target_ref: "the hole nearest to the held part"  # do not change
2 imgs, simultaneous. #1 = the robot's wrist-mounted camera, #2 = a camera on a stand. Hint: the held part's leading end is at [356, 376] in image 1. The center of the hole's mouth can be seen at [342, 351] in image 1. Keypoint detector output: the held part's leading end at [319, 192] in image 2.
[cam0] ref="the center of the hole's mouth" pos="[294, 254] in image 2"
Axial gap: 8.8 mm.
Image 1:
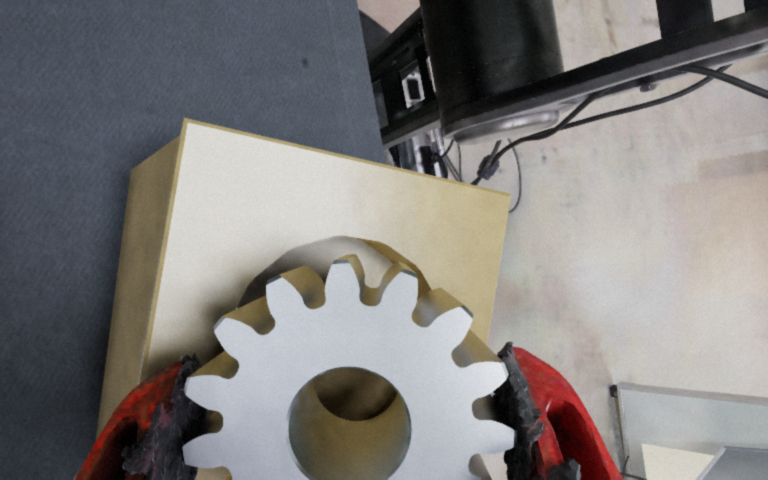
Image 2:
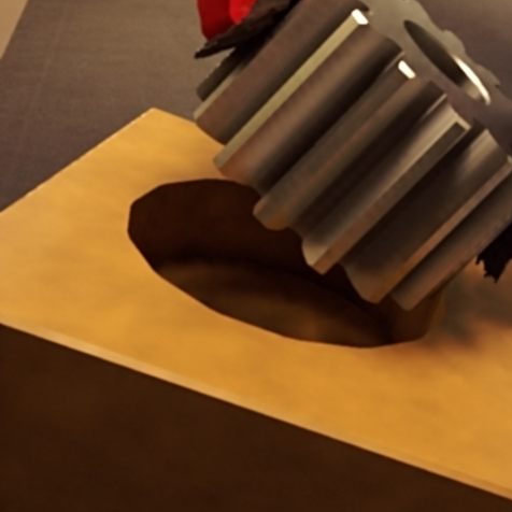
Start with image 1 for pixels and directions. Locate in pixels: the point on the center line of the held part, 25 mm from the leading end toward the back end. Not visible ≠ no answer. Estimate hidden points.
[348, 428]
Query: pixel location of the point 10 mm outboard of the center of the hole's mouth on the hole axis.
[361, 366]
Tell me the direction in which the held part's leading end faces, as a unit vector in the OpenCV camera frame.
[-0.01, 0.00, 1.00]
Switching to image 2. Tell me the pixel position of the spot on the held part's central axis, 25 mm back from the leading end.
[446, 63]
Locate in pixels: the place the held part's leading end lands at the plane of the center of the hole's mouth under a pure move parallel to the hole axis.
[298, 248]
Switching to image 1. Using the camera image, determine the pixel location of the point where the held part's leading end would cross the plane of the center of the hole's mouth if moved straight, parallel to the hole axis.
[340, 363]
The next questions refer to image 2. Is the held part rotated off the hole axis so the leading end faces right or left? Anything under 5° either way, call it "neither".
Left
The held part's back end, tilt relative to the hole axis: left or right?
Right
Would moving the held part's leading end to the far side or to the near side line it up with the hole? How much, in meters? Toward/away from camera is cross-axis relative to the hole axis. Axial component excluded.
Near side, 0.0022 m
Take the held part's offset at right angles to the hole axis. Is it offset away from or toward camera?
Away
